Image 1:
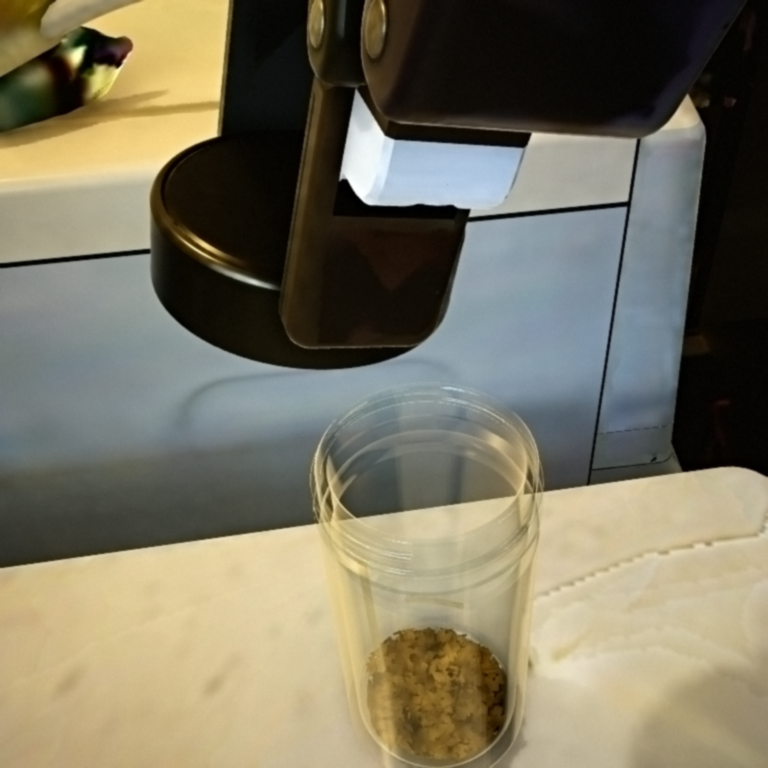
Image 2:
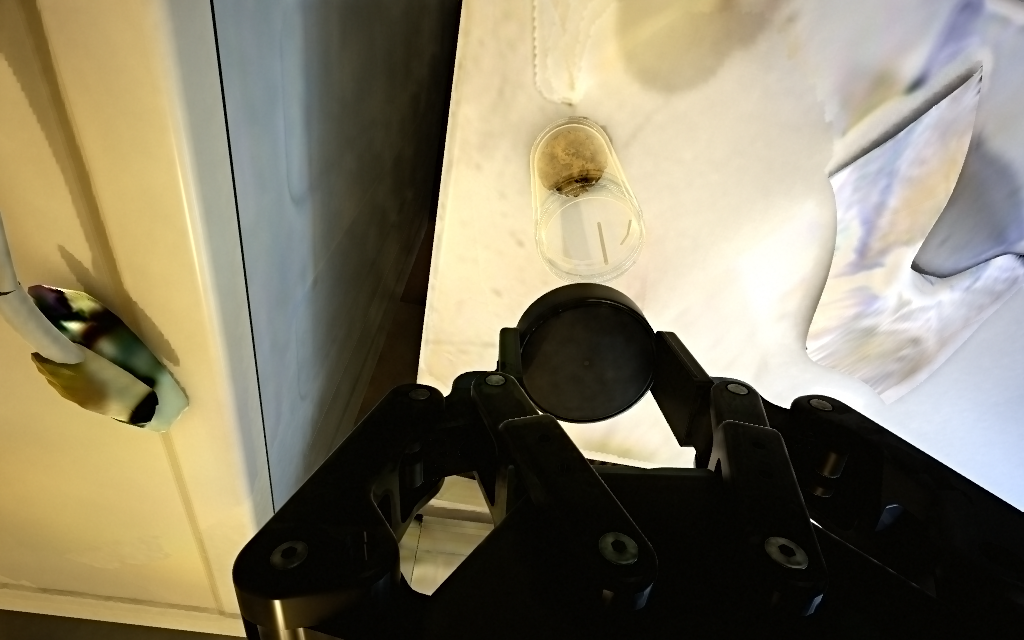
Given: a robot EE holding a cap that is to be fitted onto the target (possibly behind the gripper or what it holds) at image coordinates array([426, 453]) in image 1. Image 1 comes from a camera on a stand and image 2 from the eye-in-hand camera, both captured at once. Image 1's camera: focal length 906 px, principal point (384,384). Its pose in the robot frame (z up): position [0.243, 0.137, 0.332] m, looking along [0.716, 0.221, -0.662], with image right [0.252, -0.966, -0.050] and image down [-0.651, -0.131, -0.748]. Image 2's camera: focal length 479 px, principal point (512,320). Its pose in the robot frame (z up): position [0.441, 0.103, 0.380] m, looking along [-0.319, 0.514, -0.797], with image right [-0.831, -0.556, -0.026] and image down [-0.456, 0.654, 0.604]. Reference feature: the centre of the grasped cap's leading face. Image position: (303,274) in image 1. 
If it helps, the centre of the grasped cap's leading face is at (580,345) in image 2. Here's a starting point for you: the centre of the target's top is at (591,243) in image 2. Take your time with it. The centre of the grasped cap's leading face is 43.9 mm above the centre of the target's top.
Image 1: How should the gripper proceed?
Swing the cap's rear end 12° to the left, pivoting on its leading end. Shift the cap 20 mm to the right and 1 mm toward the viewer. Then push it straight on.
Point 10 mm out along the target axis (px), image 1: (425,417)
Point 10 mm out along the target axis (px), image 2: (594,255)
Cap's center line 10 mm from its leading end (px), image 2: (584,359)
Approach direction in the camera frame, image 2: [0.03, -0.60, 0.80]
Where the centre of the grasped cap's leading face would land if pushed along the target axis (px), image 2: (572,281)
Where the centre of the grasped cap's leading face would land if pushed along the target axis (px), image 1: (327,456)
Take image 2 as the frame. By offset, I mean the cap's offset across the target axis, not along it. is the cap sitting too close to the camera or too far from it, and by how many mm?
too far from the camera, 16 mm
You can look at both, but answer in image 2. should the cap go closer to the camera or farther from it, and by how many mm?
closer to the camera, 16 mm
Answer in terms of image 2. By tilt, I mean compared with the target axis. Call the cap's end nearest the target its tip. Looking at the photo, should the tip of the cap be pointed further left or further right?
It should be pointed further right.
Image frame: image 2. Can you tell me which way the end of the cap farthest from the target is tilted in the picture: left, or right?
Right
